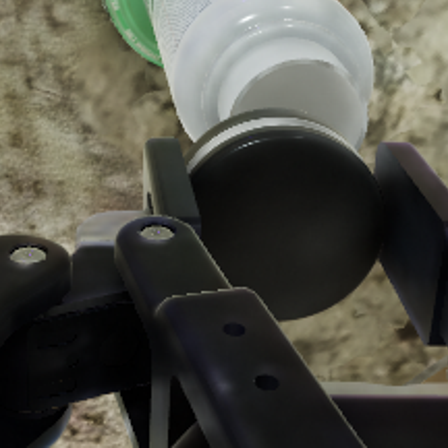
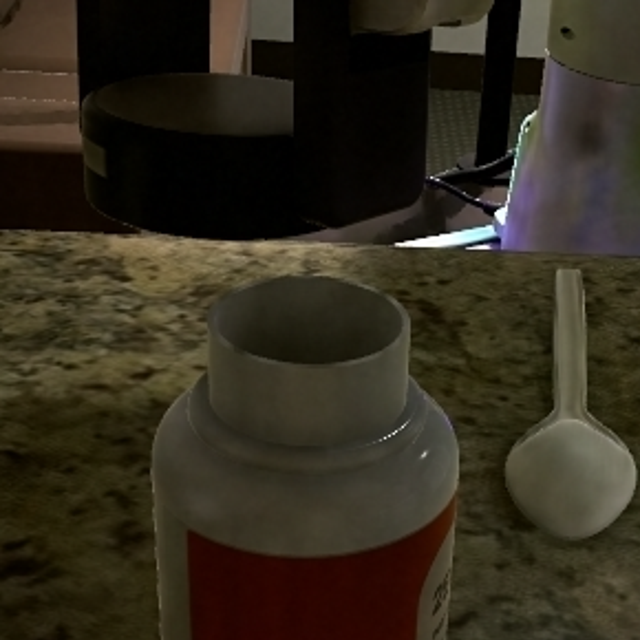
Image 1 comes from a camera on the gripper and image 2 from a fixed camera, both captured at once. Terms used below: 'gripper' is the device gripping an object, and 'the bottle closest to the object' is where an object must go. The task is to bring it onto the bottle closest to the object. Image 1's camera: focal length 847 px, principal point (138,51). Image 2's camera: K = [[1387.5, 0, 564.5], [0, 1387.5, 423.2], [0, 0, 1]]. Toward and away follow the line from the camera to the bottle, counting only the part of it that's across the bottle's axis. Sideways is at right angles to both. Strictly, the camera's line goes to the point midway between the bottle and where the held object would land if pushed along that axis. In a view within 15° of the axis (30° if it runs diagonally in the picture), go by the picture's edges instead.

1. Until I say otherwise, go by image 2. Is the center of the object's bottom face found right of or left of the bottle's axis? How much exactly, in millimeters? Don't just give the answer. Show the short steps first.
Leading end at (226,197), bottle at (309,318)
Gap along the axis ≈ 19.3 mm
Pushed straight on, it lands at (228,312)
Its miss has a component of 81.6 px left
Scale that way ≈ 6.49 px/mm
Offset = 81.6 / 6.49 = 12.6 mm
=> 12.6 mm left
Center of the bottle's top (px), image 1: (298,125)
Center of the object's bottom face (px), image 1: (268,198)
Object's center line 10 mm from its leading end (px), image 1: (277,222)
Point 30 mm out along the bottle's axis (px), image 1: (338,193)
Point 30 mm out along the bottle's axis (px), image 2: (312,137)
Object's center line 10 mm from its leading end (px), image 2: (225,131)
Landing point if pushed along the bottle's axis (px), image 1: (249,155)
